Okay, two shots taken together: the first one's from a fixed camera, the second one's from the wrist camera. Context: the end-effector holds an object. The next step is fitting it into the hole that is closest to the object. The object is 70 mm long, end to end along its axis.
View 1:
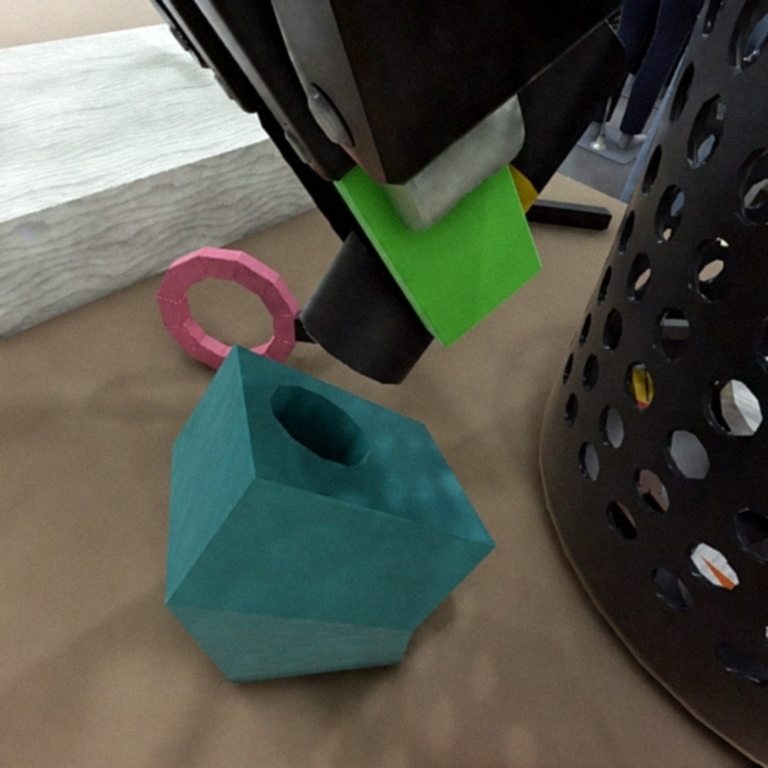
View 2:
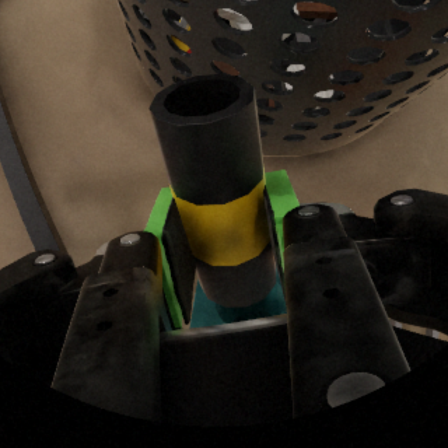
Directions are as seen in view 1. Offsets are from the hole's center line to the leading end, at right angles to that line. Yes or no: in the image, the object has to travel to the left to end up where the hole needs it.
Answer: No

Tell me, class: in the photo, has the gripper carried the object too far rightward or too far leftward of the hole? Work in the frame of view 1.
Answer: It has carried it too far leftward.
